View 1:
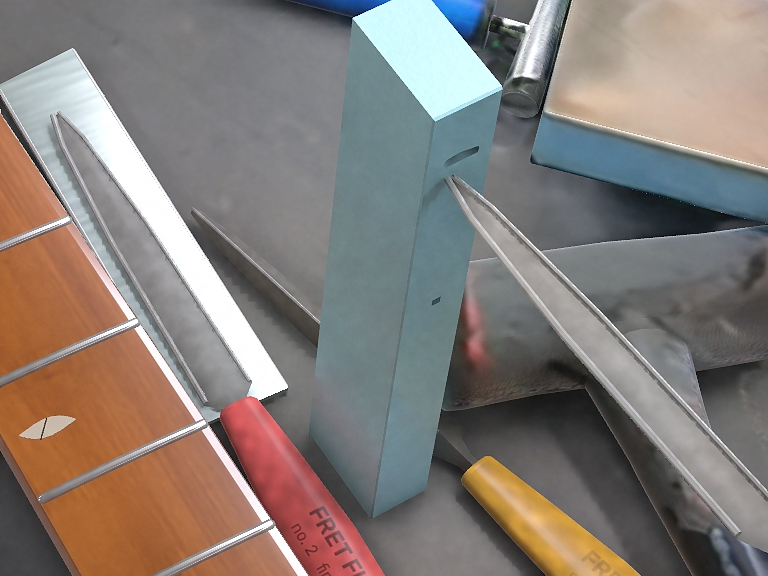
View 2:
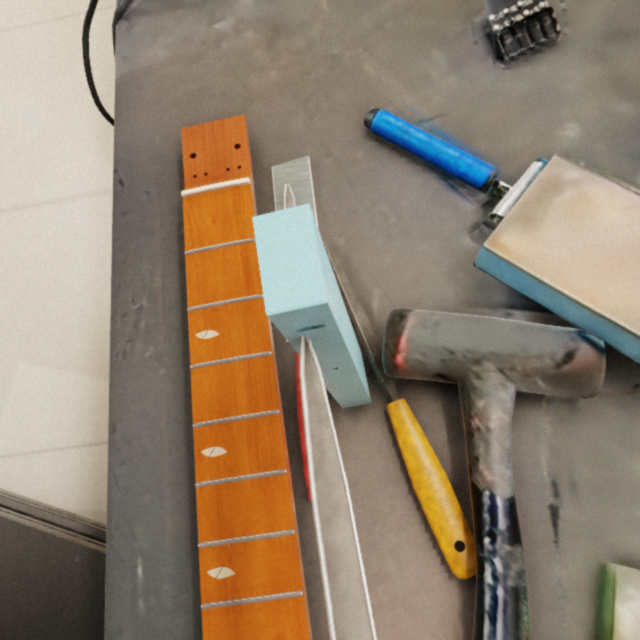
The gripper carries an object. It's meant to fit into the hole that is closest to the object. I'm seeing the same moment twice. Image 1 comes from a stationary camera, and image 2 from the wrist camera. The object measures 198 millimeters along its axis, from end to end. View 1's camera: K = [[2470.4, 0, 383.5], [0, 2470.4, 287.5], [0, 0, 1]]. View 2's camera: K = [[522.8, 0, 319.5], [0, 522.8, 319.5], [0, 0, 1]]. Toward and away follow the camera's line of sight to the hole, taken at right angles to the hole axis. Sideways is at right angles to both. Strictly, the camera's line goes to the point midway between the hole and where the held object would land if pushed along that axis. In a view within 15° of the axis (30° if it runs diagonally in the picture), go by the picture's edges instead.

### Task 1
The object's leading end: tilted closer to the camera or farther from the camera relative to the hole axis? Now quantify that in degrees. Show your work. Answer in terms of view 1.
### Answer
Leading end at (449, 177)
50 mm back along its center line: (602, 346)
If it were straight, that would be at (596, 364)
The difference has a component of 8.6 px closer to the camera
At about 1.9 px/mm, that's 8.6 / 1.9 = 4.5 mm
Its tail end leans asin(4.5 / 50) = 5° that way, so its leading end points farther from the camera
Final answer: Farther, 5°
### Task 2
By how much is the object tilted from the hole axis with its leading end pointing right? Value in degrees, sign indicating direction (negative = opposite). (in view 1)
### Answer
-3
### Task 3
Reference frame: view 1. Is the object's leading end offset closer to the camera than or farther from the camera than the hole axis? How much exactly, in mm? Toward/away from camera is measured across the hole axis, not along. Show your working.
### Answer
View 1: leading end at (449, 177), hole at (461, 155)
View 2: leading end at (304, 336), hole at (310, 328)
Let g be the gap along the axis, d the offset away from view 1's camera, and s the offset to the right in view 1
s ≈ -4.6 mm
In view 1 it looks 1.8 mm out along the axis: 0.9 g + 0.45 d = 1.8
In view 2 it looks -2.1 mm across the axis (right is positive): 0.55 d + 0.83 s = -2.1
Solving: g = 0.4 mm, d = 3.1 mm
Final answer: Farther, 3.1 mm
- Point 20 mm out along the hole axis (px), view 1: (519, 228)
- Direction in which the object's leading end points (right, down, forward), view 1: [-0.56, -0.66, 0.51]
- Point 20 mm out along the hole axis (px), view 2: (322, 397)
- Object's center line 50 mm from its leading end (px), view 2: (333, 518)
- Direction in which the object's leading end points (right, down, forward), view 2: [-0.16, -0.89, 0.43]
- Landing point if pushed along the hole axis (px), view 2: (304, 334)
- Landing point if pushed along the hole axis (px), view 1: (447, 175)
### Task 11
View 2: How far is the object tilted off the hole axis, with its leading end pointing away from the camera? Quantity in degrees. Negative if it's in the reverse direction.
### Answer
6
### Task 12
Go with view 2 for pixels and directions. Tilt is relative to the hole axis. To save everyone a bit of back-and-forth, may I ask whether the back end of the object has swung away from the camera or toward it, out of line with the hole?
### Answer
Toward
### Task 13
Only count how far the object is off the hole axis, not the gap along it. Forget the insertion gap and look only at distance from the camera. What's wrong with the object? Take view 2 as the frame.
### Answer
Too far from the camera.
